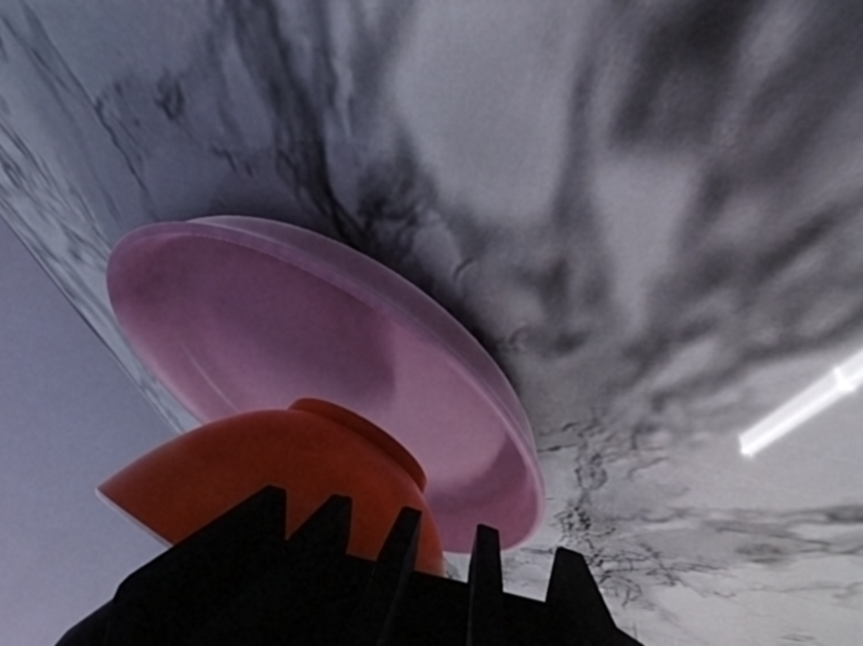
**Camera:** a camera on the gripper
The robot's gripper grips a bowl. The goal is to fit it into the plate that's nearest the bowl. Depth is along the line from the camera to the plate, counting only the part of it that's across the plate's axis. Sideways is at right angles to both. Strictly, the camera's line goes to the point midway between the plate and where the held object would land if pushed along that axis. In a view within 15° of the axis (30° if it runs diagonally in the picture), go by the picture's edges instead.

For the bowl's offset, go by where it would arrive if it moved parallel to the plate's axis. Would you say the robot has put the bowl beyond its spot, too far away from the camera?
No

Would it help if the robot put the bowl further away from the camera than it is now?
Yes

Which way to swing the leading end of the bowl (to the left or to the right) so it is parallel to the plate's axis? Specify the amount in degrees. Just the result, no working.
left, 1°

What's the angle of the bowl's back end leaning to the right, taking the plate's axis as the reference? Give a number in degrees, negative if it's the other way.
-1

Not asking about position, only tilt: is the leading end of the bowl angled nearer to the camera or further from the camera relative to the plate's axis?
nearer

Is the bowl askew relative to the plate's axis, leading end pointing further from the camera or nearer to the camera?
nearer
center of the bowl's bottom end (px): (355, 448)
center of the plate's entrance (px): (305, 434)
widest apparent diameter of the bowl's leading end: 158 px
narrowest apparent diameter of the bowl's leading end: 53 px
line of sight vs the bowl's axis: 71°
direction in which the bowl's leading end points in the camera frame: [0.47, -0.71, 0.53]
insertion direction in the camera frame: [0.44, -0.69, 0.57]
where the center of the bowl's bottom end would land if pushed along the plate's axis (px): (360, 441)
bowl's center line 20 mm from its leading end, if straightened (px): (328, 495)
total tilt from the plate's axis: 3°
